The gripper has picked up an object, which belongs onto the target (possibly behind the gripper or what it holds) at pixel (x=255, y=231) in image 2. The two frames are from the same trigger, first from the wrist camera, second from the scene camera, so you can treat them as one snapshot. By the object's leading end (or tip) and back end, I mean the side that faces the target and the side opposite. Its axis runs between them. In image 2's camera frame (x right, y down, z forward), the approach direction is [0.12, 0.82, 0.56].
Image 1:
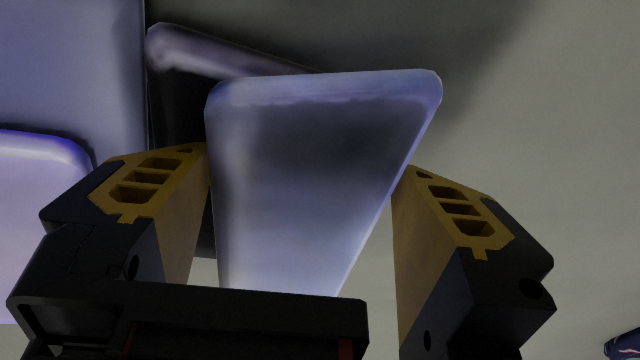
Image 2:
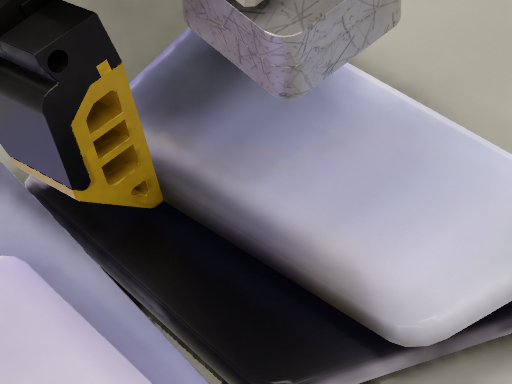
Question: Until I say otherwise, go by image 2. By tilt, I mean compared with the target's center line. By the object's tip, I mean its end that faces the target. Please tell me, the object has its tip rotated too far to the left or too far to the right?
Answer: Too far to the right.
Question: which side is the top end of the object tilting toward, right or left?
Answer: left
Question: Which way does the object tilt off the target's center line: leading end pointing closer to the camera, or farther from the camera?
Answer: farther
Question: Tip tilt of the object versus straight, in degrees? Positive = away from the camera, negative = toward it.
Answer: +4.3°
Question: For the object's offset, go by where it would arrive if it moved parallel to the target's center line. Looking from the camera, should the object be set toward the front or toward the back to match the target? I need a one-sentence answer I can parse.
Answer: It should be set toward the front.
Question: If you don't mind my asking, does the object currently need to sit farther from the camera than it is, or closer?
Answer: closer
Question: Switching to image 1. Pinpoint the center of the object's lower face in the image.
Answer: x=288, y=217
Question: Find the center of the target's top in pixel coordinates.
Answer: x=248, y=191
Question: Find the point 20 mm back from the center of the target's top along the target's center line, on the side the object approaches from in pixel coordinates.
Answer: x=250, y=230
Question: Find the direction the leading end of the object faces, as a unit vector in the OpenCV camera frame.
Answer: [0.03, -0.77, 0.64]
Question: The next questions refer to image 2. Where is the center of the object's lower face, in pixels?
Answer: x=307, y=177
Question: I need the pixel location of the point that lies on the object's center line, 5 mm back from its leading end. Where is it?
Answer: x=302, y=163
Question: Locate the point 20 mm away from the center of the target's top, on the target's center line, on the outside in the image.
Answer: x=247, y=172
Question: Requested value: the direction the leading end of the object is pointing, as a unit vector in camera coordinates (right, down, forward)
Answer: [0.28, 0.75, 0.61]
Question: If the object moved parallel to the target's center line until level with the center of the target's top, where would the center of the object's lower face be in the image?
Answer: x=311, y=211
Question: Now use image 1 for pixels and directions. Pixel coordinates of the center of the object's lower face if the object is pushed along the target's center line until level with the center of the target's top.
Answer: x=285, y=195
